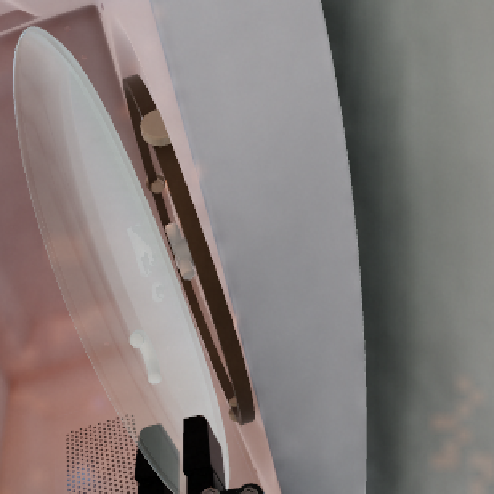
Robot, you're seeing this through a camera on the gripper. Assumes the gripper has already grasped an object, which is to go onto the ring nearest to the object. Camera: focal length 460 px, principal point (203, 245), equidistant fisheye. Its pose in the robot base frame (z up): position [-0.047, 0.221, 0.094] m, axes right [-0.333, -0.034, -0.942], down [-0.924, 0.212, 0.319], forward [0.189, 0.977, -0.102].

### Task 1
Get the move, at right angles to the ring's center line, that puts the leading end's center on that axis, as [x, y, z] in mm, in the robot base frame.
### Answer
[0.8, 7.3, 0.0]

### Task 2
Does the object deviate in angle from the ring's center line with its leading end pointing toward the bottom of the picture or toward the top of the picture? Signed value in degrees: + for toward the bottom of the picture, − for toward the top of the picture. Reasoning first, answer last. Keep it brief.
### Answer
Leading end at (154, 259)
10 mm back along its center line: (135, 267)
If it were straight, that would be at (135, 266)
The difference has a component of 0.8 px toward the bottom of the picture
At about 2.04 px/mm, that's 0.8 / 2.04 = 0.4 mm
Its back end leans asin(0.4 / 10) = 2° that way, so its leading end points toward the top of the picture
Answer: -2

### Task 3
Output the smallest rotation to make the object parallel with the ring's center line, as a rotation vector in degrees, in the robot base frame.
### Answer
[6, 1, 0]

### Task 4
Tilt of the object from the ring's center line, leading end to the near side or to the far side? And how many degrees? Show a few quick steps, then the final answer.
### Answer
If it were straight, the object would be seen about 90° from end-on
It's seen about 96° from end-on
Its back end leans 96 - 90 = 6° to the far side, so its leading end points to the near side
Answer: near side, 6 deg
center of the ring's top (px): (177, 253)
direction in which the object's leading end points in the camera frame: [0.93, -0.36, 0.01]
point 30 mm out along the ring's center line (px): (121, 272)
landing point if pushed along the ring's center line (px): (177, 252)
